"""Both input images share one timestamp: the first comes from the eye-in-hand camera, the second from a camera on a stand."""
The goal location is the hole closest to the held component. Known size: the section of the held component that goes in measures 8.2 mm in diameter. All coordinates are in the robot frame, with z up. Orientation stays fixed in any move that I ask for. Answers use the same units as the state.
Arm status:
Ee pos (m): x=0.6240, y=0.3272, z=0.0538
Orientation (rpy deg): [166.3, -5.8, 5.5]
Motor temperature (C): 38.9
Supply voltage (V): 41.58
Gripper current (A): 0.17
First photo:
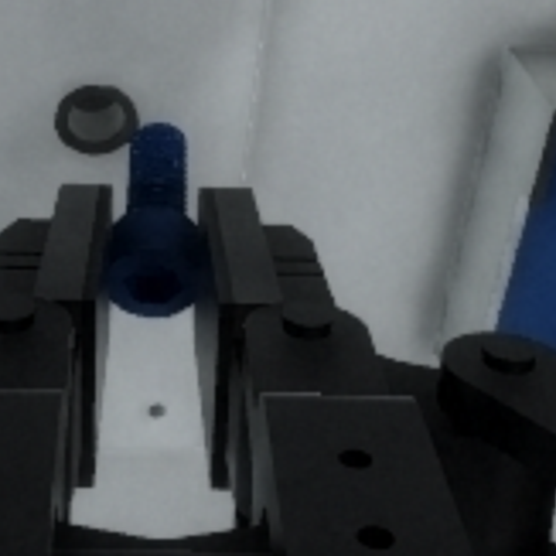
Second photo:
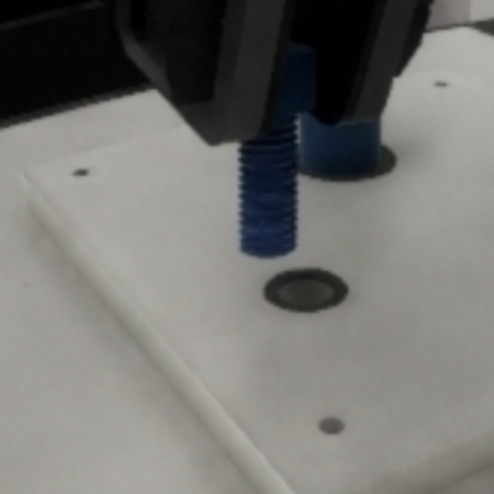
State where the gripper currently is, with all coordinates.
x=0.6240, y=0.3272, z=0.0538

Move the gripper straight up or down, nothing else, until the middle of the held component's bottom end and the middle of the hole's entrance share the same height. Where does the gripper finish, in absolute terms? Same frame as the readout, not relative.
x=0.6240, y=0.3272, z=0.0425
